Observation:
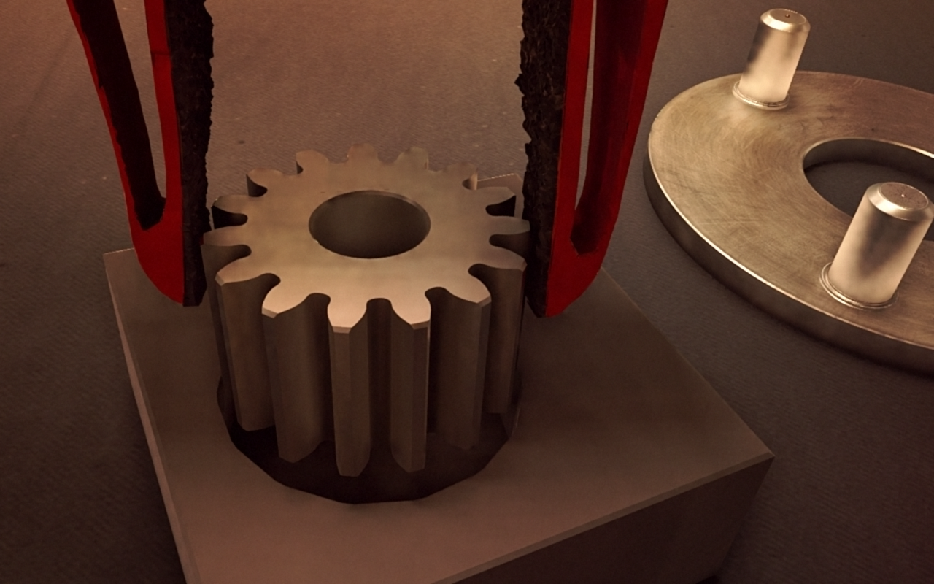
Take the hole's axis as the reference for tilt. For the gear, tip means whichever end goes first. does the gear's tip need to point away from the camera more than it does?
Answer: yes
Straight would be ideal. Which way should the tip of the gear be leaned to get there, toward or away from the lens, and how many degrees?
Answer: Away from the lens, 2°
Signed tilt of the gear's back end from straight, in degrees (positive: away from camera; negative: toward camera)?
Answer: +2°
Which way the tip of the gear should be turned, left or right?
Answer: It should be turned to the left.
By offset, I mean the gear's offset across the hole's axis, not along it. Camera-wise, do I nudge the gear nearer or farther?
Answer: farther
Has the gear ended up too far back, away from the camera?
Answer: No
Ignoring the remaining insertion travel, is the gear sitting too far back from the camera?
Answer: No.
